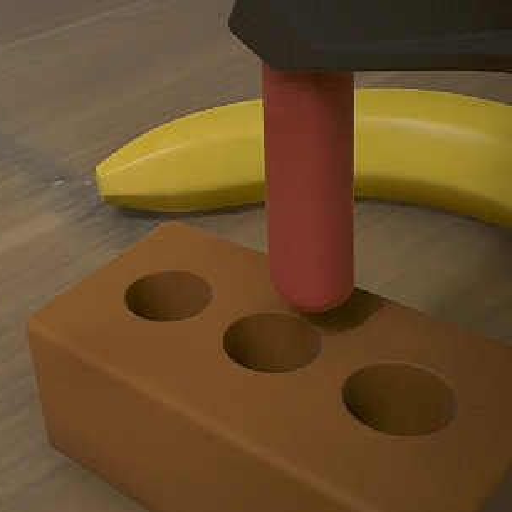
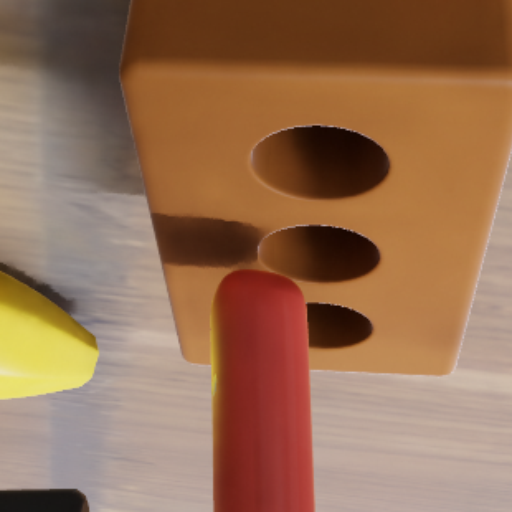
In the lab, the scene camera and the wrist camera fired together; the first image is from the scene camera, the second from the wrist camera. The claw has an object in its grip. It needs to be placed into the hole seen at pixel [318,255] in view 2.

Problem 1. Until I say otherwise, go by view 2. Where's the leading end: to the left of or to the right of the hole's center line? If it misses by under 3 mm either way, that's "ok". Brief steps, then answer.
Leading end at (257, 278), hole at (318, 255)
Gap along the axis ≈ 6.1 mm
Pushed straight in, it lands at (259, 244)
Its miss has a component of 58.9 px left
Scale that way ≈ 6.11 px/mm
Offset = 58.9 / 6.11 = 9.6 mm
=> left
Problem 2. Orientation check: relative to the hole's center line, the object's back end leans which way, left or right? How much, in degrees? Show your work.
Leading end at (257, 278)
30 mm back along its center line: (246, 469)
If it were straight, that would be at (245, 470)
The difference has a component of 1.7 px right
At about 7.0 px/mm, that's 1.7 / 7.0 = 0.2 mm
Its back end leans asin(0.2 / 30) = 0° that way
=> 0°
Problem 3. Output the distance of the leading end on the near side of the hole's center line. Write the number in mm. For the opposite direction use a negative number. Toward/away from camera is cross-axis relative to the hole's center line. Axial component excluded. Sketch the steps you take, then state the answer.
View 2: leading end at (257, 278), hole at (318, 255)
View 1: leading end at (310, 299), hole at (272, 340)
Let g be the gap along the axis, d the offset away from view 2's camera, and s the offset to the right in view 2
s ≈ -9.6 mm
In view 2 it looks 4.0 mm out along the axis: 0.88 g + 0.47 d + 0.01 s = 4.0
In view 1 it looks 7.7 mm across the axis (right is positive): -0.81 d - 0.59 s = 7.7
Solving: g = 6.0 mm, d = -2.5 mm
=> 2.5
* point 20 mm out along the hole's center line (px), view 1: (273, 261)
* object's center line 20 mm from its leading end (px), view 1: (315, 218)
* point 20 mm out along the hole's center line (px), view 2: (314, 372)
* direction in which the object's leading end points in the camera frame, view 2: [0.06, -0.77, 0.64]
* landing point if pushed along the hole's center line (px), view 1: (309, 322)
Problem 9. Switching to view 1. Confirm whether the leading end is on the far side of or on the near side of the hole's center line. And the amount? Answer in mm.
far side, 6.5 mm
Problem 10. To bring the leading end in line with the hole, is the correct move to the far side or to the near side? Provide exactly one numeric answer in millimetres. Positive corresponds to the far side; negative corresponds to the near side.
-6.5
